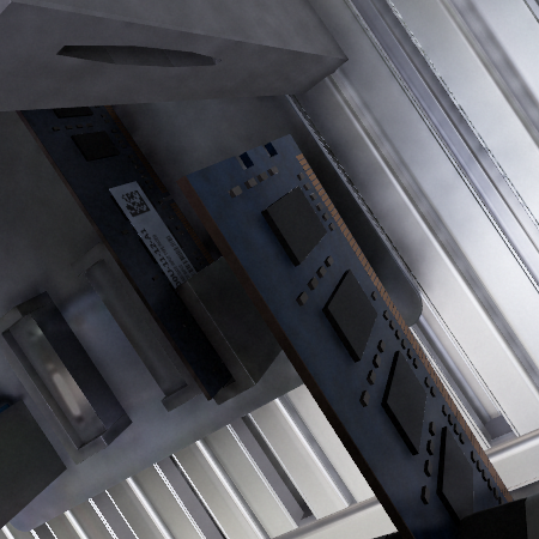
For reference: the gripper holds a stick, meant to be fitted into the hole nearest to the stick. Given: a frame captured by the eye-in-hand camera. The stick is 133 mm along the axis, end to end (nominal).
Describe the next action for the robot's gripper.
Swing the stick's tail end 2° to the right and 5° toward the viewer, pivoting on its leading end. Move the stick 0.0026 m to the left. Then guide it straight in.

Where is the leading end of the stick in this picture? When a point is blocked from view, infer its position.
(245, 152)

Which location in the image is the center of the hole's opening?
(158, 57)

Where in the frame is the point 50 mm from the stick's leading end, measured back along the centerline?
(426, 443)

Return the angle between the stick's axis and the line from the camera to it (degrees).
85°

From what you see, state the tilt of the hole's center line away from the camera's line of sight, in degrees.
67°

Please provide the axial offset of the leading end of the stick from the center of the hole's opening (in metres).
0.0177 m

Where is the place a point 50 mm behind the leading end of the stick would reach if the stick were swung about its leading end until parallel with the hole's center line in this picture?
(447, 449)

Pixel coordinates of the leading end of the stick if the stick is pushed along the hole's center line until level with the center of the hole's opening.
(174, 47)
